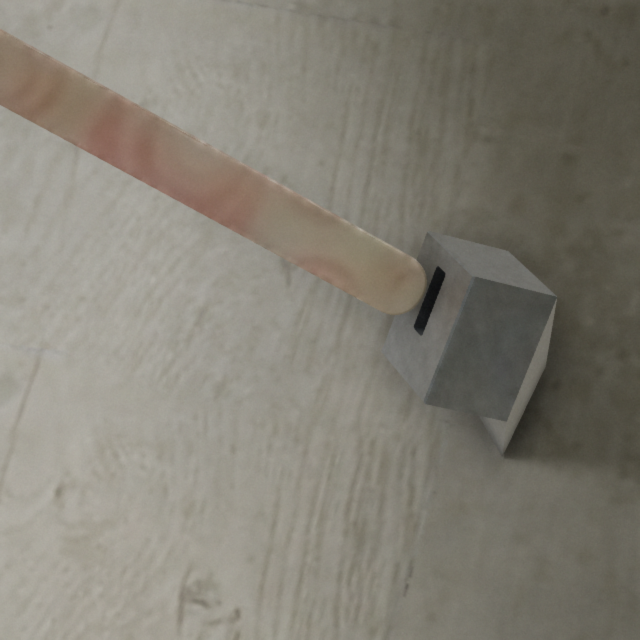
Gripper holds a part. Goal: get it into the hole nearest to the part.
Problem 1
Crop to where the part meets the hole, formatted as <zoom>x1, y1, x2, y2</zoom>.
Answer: <zoom>210, 150, 520, 460</zoom>
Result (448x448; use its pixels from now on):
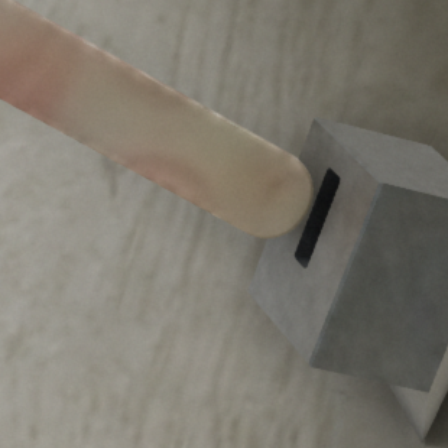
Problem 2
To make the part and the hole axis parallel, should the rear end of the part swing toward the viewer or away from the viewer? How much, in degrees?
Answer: toward, 5 deg
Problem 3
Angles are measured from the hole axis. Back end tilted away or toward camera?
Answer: away
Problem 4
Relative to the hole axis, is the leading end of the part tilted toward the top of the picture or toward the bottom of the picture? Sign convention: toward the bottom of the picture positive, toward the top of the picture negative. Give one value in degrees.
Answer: 14
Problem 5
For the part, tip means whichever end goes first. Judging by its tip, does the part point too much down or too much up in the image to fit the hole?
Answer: down
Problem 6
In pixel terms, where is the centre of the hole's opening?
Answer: (317, 218)
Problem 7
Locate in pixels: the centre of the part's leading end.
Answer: (303, 212)
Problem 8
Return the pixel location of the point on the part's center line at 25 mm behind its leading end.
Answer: (173, 141)
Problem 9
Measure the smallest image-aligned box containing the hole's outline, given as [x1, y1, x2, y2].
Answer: [293, 166, 341, 270]
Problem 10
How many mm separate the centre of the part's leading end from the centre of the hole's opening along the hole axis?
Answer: 3 mm
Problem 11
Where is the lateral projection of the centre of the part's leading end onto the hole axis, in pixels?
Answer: (302, 214)
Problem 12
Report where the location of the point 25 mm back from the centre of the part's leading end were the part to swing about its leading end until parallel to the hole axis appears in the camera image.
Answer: (164, 179)
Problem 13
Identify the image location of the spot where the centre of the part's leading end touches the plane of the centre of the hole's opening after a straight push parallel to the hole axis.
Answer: (318, 215)
